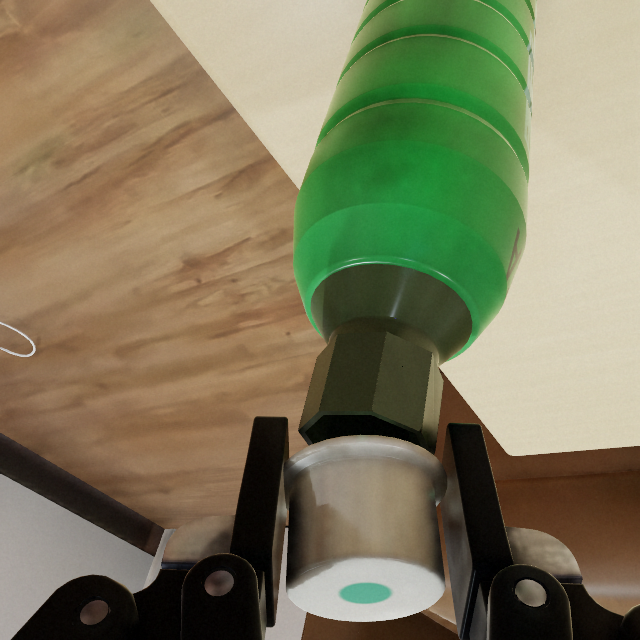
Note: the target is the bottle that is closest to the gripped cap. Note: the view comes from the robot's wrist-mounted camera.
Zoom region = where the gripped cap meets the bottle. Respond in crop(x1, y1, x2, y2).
crop(230, 350, 520, 640)
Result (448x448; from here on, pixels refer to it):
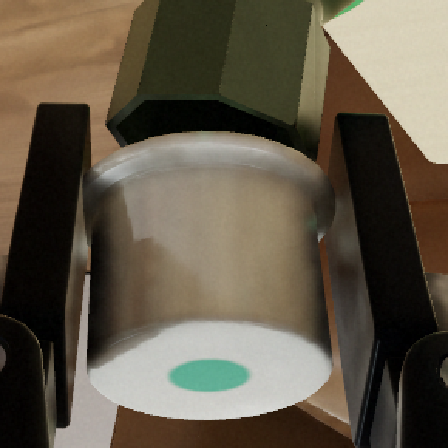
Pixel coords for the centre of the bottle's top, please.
(208, 146)
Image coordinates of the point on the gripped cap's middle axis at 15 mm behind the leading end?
(207, 309)
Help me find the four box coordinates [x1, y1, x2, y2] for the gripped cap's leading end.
[71, 128, 334, 266]
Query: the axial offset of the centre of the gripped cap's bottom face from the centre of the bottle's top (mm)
7
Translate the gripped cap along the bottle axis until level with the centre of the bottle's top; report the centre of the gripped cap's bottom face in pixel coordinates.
(210, 160)
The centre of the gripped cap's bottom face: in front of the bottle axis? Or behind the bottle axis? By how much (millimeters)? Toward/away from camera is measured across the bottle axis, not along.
4 mm behind
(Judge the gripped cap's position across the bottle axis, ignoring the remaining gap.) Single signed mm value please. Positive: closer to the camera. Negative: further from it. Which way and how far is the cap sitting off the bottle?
-4
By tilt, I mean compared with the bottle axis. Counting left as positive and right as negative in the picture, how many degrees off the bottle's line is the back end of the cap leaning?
-12°
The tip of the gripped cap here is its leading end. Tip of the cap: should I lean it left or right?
Right.
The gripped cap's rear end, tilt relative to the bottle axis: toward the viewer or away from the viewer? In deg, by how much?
8° toward
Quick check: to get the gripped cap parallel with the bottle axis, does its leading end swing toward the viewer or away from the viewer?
Toward
